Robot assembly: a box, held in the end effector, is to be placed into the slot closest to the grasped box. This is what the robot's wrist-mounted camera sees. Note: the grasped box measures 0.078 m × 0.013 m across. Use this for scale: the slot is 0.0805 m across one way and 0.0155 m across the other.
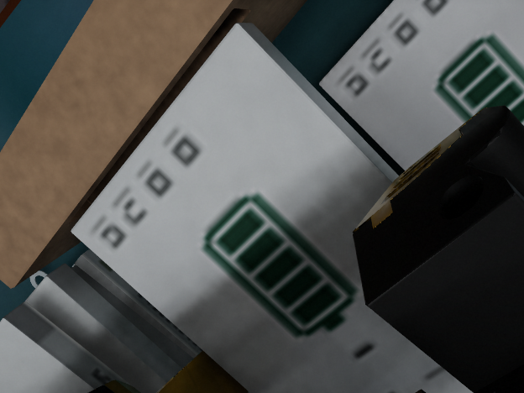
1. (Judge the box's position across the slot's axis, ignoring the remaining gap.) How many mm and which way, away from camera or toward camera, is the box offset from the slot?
4.4 mm toward the camera.
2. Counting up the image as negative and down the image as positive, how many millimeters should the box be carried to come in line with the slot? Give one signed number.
-1.9 mm
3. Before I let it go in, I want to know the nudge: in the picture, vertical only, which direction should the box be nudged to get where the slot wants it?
Up
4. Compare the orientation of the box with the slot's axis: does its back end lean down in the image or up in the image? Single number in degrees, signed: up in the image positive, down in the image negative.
0
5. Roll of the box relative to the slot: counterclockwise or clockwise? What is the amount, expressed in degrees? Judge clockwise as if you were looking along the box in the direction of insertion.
0°
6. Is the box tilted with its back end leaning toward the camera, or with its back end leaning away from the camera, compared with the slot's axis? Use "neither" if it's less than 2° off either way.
neither
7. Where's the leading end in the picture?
(153, 134)
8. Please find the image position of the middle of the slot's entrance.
(153, 124)
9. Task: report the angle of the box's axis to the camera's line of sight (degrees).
79°
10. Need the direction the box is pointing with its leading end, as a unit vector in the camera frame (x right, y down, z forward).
[-0.71, -0.69, -0.14]
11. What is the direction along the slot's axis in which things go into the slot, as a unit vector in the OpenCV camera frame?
[-0.71, -0.68, -0.14]
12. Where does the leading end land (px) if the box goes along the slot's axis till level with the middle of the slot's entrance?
(145, 127)
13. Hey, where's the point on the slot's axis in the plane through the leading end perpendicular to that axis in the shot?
(160, 131)
